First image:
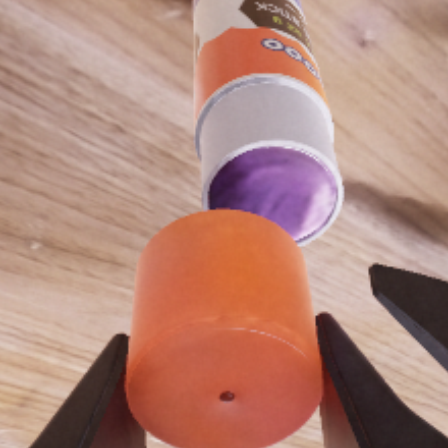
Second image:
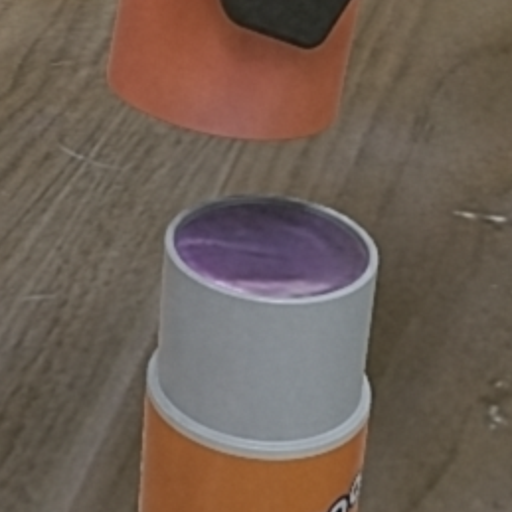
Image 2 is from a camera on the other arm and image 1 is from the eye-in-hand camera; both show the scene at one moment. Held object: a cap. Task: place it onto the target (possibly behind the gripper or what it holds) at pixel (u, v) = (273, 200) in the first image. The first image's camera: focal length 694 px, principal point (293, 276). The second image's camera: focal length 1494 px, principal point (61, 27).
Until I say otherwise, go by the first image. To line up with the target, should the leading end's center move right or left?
right
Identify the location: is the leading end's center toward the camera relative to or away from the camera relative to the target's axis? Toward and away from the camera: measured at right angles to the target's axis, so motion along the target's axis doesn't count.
away
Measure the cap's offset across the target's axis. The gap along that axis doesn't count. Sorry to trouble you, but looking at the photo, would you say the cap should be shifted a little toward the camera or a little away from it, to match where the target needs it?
toward
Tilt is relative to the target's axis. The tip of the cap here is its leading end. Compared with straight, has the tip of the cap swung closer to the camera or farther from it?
farther
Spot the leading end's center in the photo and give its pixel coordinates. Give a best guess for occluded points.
(222, 280)
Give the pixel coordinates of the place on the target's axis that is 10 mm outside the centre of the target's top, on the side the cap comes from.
(278, 239)
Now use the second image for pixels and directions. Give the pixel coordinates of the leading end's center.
(221, 91)
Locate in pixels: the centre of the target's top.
(271, 243)
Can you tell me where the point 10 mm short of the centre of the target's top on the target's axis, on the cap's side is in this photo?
(278, 166)
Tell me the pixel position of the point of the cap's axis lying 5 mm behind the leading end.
(228, 52)
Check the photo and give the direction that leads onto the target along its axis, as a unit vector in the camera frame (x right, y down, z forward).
[-0.03, 0.93, 0.38]
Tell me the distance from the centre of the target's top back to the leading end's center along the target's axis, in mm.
16 mm
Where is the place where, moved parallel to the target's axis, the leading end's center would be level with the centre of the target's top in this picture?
(212, 208)
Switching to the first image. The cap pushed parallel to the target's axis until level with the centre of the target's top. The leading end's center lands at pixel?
(219, 218)
